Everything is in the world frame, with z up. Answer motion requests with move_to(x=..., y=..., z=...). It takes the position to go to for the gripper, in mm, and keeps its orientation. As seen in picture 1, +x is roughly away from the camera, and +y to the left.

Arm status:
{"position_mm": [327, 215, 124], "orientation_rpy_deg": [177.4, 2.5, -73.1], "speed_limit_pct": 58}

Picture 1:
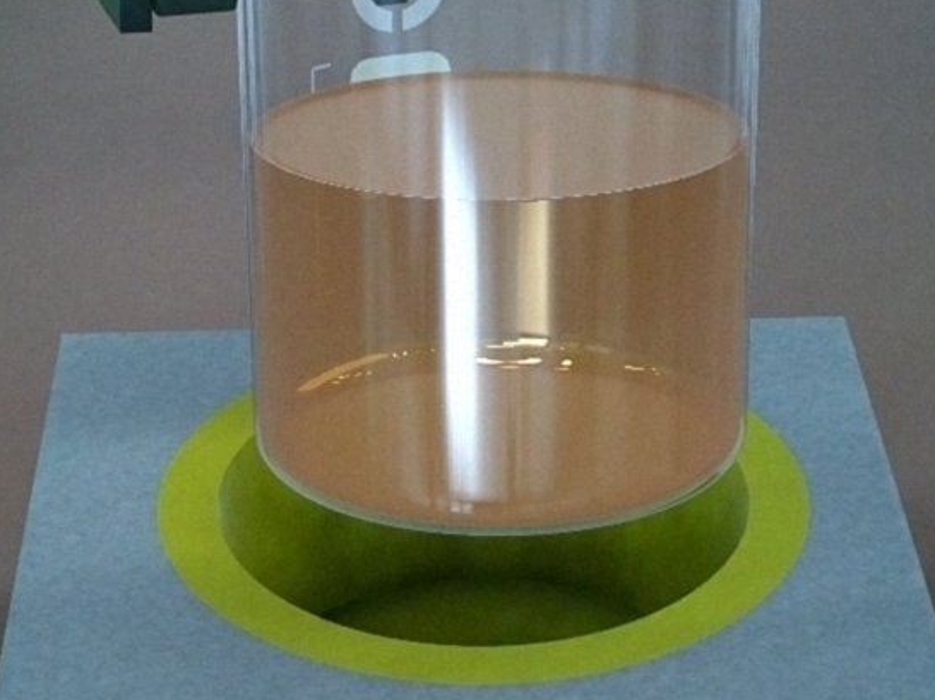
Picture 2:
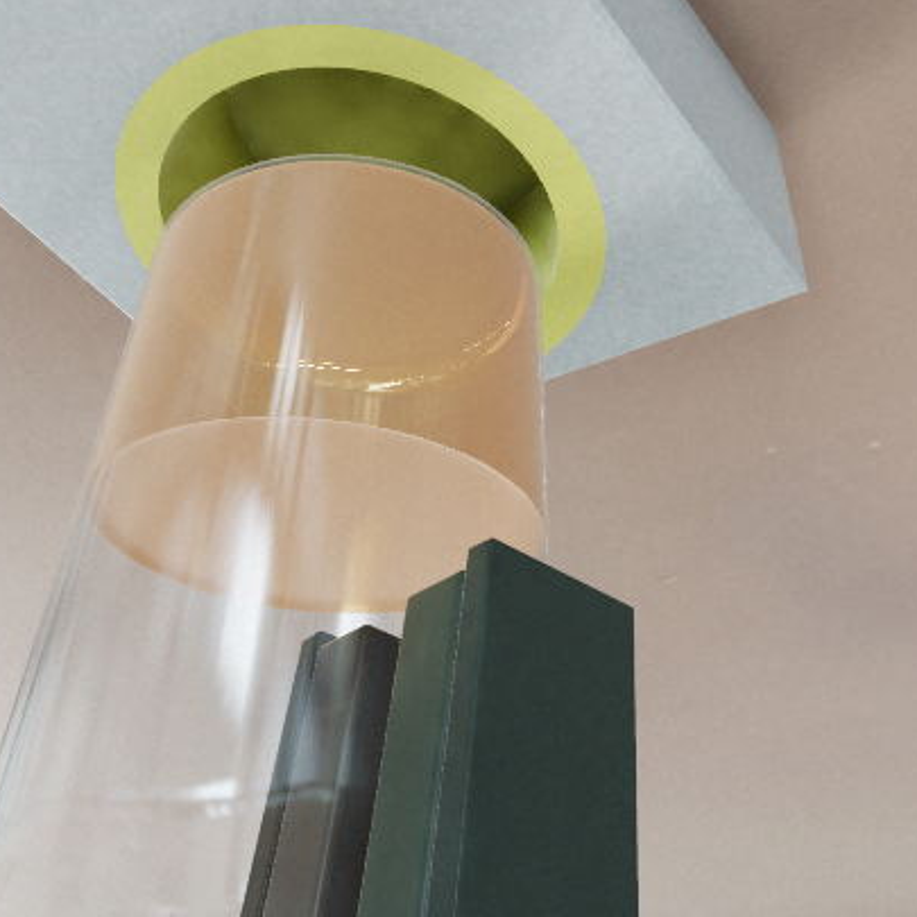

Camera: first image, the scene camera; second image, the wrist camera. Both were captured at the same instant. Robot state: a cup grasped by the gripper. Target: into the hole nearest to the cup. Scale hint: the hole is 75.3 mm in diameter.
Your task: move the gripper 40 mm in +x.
move_to(x=367, y=215, z=124)
